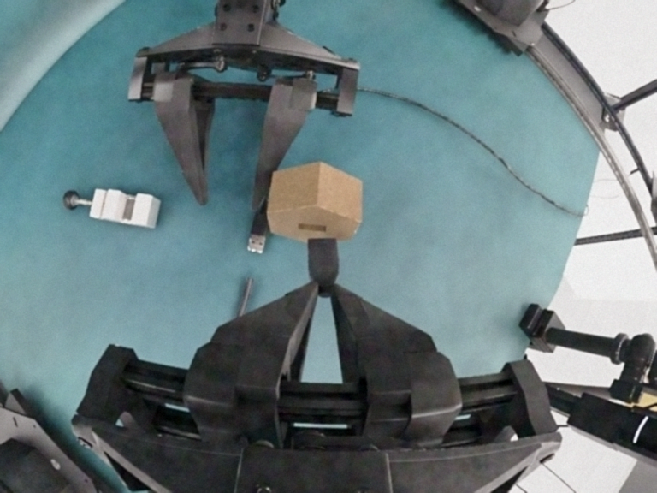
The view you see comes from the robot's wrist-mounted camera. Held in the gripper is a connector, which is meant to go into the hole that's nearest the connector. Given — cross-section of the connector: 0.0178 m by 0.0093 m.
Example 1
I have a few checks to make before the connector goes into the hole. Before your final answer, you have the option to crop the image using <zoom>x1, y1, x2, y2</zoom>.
<zoom>270, 170, 410, 310</zoom>
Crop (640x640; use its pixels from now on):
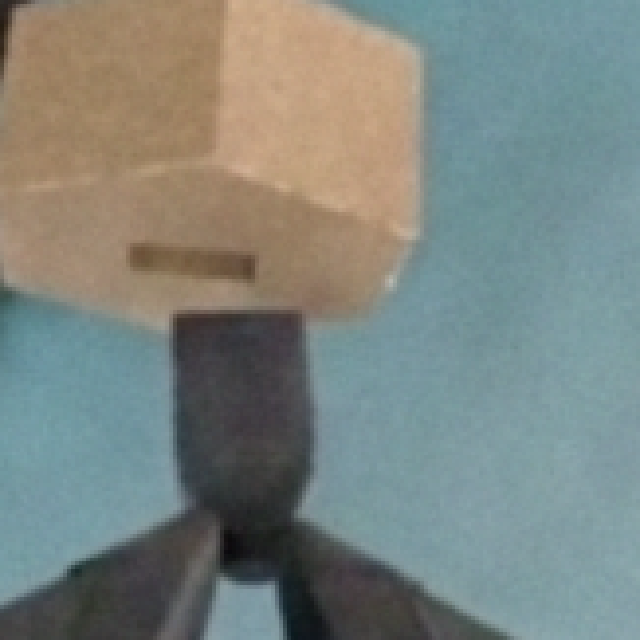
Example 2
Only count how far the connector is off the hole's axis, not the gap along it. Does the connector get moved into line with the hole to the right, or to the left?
left
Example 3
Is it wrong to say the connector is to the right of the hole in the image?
No
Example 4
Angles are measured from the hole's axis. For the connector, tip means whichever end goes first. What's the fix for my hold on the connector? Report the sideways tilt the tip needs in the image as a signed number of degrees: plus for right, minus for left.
6°
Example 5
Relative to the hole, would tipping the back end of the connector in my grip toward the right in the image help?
No
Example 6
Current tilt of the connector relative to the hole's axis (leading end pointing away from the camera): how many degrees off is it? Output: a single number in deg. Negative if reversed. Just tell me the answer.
14
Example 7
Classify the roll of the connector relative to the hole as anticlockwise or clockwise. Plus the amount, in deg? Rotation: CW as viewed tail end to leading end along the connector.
Anticlockwise, 2°
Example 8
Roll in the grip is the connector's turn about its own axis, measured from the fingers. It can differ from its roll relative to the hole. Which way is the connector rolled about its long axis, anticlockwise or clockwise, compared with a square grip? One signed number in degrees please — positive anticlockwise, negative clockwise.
-3
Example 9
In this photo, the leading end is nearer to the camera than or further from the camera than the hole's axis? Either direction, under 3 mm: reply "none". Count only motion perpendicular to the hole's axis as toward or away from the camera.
Nearer
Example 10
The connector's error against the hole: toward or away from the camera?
Toward
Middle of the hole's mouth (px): (194, 263)
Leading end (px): (236, 326)
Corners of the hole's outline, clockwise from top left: (126, 242), (266, 256), (257, 283), (125, 270)
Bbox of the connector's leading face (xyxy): [168, 306, 306, 346]
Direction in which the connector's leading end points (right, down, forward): [-0.06, -0.85, 0.53]
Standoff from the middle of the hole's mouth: 10.6 mm
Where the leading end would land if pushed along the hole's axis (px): (241, 251)
